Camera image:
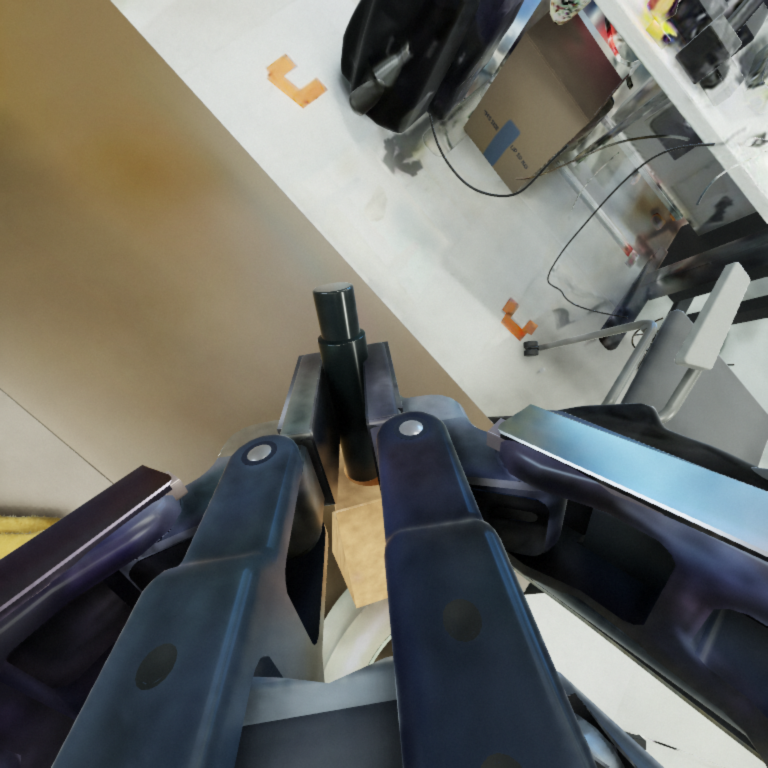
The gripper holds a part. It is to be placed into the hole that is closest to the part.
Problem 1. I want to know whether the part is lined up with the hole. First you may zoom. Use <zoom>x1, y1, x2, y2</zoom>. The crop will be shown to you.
<zoom>240, 360, 460, 580</zoom>
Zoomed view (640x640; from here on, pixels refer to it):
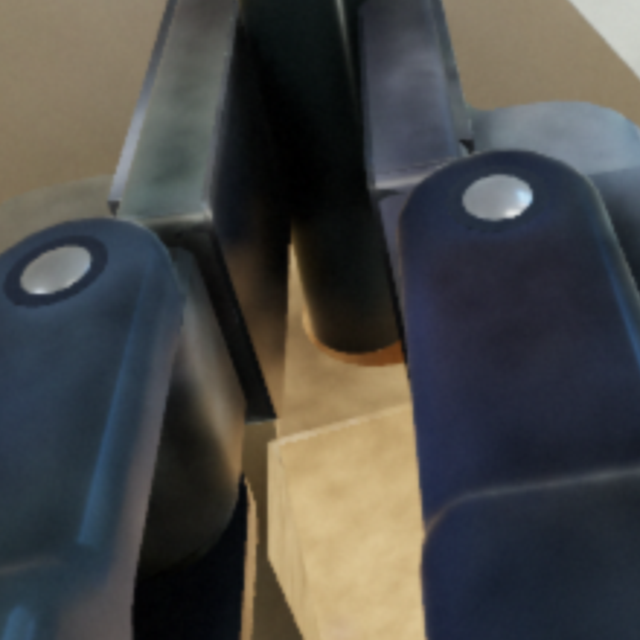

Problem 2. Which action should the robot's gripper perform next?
Move the part 2.1 mm right. Then guide it straight in.
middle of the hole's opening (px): (383, 305)
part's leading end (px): (364, 314)
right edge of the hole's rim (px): (464, 293)
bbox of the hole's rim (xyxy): [302, 252, 464, 366]
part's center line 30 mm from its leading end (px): (321, 73)
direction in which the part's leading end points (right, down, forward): [0.11, 0.86, 0.49]
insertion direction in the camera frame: [0.08, 0.87, 0.48]
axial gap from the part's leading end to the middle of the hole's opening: 0.9 mm
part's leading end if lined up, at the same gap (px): (382, 299)
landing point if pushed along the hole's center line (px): (365, 320)
